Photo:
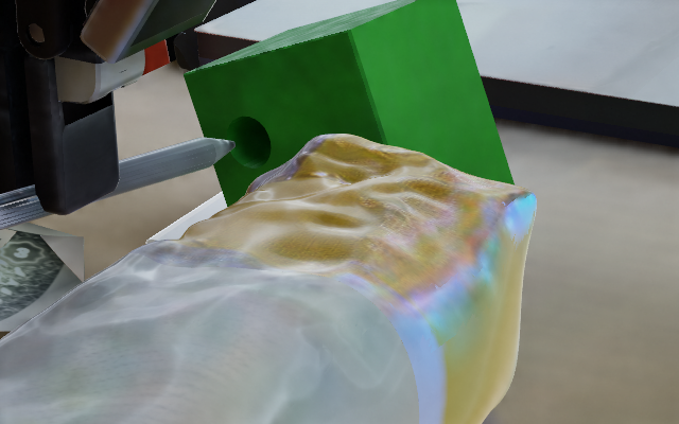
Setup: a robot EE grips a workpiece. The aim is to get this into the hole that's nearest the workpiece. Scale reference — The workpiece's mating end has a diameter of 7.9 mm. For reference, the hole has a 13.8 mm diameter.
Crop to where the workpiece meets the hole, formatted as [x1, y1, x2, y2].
[140, 60, 290, 210]
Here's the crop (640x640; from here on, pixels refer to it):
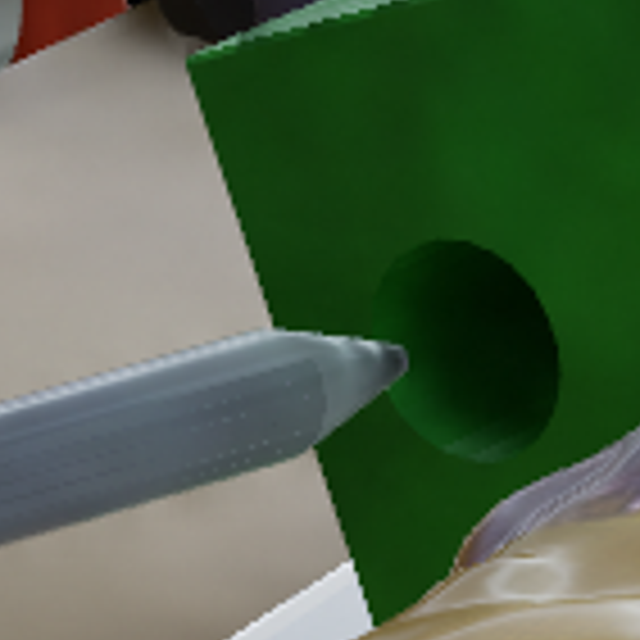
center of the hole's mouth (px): (464, 350)
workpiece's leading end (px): (394, 360)
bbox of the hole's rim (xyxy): [369, 238, 560, 462]
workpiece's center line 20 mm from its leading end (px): (186, 422)
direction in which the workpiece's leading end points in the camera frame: [0.55, -0.20, 0.81]
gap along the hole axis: 7.3 mm
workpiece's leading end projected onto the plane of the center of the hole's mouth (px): (468, 325)
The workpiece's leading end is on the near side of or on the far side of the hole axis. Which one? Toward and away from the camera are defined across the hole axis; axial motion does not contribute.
near side
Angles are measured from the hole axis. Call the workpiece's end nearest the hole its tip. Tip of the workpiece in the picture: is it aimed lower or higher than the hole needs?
lower
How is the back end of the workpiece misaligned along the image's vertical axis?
Tilted up
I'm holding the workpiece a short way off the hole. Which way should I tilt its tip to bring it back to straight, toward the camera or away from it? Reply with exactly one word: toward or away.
toward
